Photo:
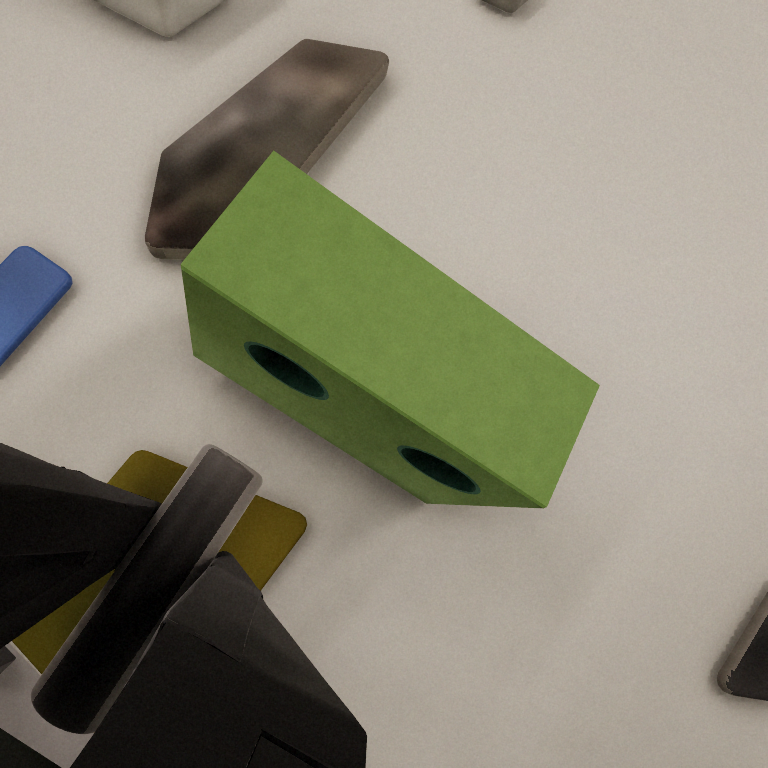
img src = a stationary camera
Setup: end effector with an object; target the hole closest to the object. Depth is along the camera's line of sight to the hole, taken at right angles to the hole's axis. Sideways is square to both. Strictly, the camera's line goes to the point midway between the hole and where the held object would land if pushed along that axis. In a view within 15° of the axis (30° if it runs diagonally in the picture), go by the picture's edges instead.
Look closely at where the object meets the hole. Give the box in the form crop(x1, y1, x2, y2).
crop(0, 298, 470, 768)
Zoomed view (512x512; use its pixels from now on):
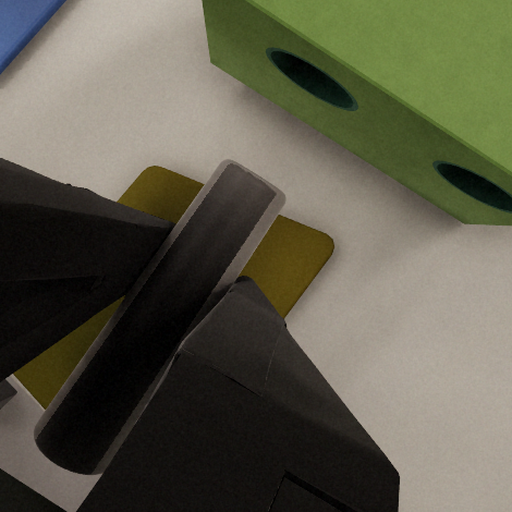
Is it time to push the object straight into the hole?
No. Tilt the object's rear end 2° closer to the camera, pivoting on its leading end. Then slide it straight in.
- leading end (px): [257, 175]
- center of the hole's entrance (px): [312, 80]
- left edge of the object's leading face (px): [225, 155]
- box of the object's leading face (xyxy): [225, 155, 289, 195]
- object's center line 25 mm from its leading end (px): [185, 283]
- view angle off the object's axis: 88°
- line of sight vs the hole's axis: 76°
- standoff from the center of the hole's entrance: 24 mm
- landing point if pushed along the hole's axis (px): [317, 85]
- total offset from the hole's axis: 2 mm
